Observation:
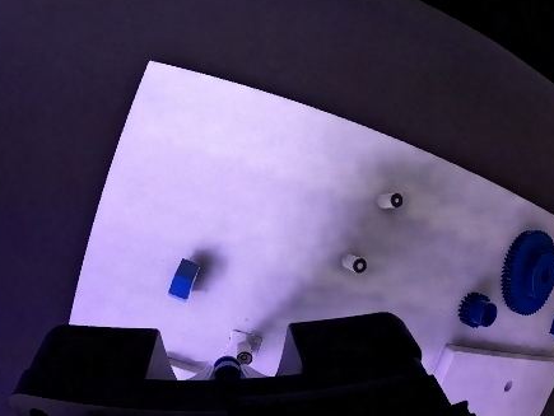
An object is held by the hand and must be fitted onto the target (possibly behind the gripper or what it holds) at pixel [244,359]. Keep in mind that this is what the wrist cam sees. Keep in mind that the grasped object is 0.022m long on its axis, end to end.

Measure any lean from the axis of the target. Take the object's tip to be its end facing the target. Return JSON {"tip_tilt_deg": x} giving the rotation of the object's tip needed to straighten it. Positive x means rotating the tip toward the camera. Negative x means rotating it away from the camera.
{"tip_tilt_deg": 8}
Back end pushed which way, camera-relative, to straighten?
Away from the camera.
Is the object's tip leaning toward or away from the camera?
It's leaning away from the camera.
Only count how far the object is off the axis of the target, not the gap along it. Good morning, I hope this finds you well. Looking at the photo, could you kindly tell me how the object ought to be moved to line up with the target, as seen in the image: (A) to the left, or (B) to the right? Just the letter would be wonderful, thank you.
B
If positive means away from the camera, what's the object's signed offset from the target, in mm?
+1.8 mm
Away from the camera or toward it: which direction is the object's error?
Away from the camera.
